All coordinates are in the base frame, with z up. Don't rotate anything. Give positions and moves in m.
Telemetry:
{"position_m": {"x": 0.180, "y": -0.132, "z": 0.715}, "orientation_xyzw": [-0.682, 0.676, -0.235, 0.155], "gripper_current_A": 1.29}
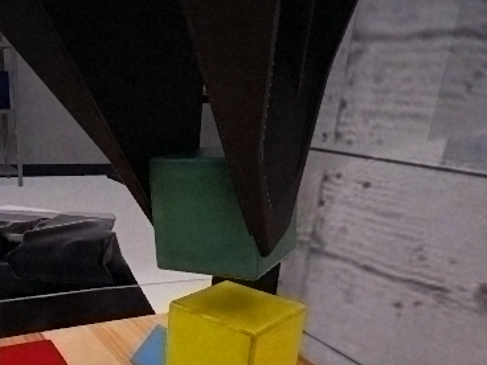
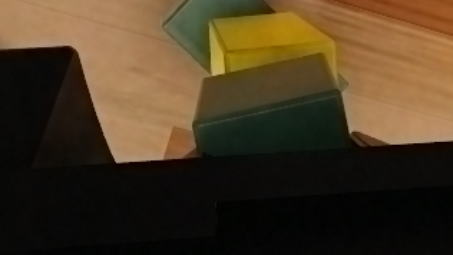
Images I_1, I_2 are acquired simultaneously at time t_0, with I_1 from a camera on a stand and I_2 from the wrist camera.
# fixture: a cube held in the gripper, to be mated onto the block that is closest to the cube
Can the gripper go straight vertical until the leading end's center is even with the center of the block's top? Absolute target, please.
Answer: {"x": 0.180, "y": -0.132, "z": 0.703}
